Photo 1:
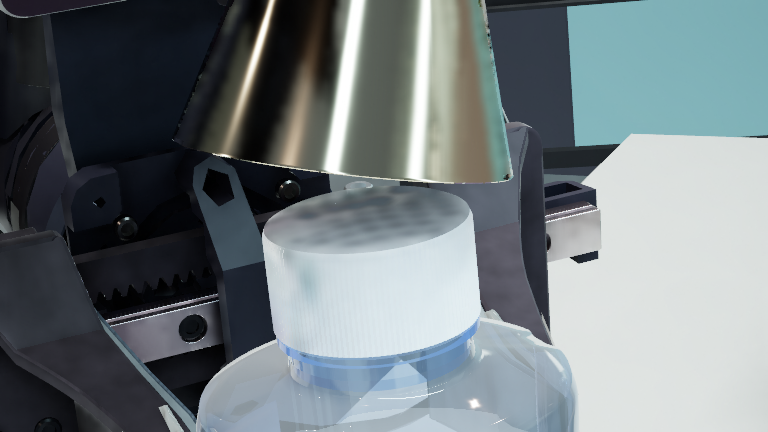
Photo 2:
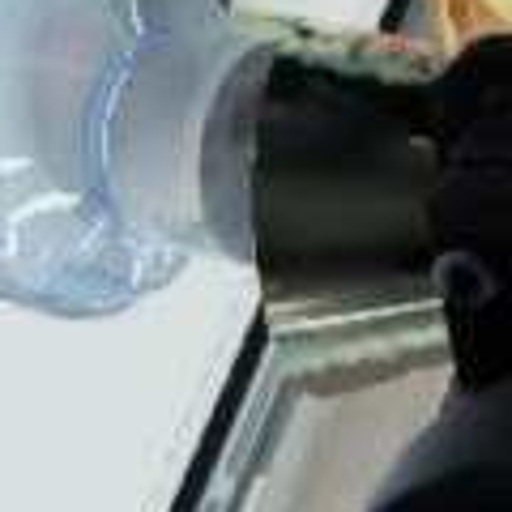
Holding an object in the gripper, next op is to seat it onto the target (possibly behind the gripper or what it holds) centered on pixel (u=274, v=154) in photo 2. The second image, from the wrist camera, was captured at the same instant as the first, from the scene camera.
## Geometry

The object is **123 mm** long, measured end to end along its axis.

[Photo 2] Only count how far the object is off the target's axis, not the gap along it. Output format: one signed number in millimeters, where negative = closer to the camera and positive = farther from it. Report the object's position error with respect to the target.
-2.2
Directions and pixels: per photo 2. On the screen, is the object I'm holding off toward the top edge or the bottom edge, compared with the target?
bottom
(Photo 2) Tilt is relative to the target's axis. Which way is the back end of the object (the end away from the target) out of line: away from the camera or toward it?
Away from the camera
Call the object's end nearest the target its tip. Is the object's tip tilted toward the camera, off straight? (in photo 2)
Yes.
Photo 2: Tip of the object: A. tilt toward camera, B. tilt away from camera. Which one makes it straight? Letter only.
B
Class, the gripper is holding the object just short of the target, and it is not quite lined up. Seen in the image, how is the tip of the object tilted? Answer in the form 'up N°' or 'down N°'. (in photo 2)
down 11°
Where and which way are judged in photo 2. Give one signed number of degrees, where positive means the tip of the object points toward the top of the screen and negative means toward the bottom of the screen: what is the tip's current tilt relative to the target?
-11
